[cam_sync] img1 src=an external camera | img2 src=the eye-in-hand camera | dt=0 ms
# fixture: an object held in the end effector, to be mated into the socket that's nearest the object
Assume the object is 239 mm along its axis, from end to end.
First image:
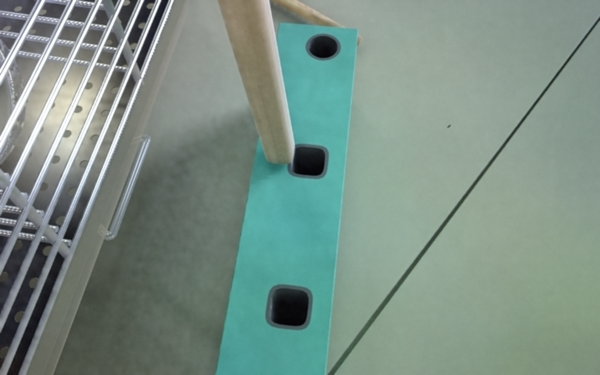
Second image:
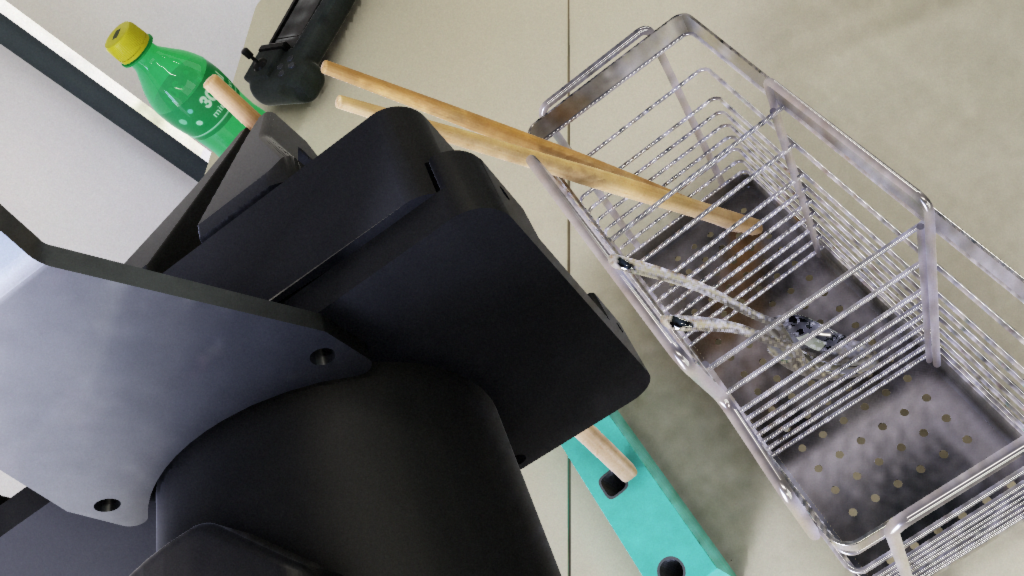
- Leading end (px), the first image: (280, 151)
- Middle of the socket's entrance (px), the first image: (308, 161)
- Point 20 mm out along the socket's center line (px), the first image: (308, 124)
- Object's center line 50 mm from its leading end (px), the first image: (260, 67)
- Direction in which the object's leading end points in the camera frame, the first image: [0.05, 0.32, 0.95]
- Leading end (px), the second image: (627, 472)
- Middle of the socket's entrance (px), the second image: (613, 483)
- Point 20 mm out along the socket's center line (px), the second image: (596, 472)
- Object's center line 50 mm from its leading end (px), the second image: (576, 424)
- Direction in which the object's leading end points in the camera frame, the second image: [0.52, 0.56, 0.64]
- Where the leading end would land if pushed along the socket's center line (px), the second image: (629, 473)
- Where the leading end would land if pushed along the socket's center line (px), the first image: (280, 155)

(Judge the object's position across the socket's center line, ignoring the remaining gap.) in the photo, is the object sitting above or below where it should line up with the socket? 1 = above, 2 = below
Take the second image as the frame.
1

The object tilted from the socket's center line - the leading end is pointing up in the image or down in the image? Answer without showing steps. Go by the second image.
Down

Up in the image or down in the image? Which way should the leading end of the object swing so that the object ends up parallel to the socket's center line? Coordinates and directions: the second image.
Up

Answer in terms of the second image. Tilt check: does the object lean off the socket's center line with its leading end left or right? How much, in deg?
Right, 4°

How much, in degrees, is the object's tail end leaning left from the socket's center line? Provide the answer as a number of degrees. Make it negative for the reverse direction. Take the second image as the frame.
+4

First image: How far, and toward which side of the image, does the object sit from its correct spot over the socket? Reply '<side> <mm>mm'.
left 8.4mm

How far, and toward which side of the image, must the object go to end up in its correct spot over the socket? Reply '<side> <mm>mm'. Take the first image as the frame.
right 8.4mm
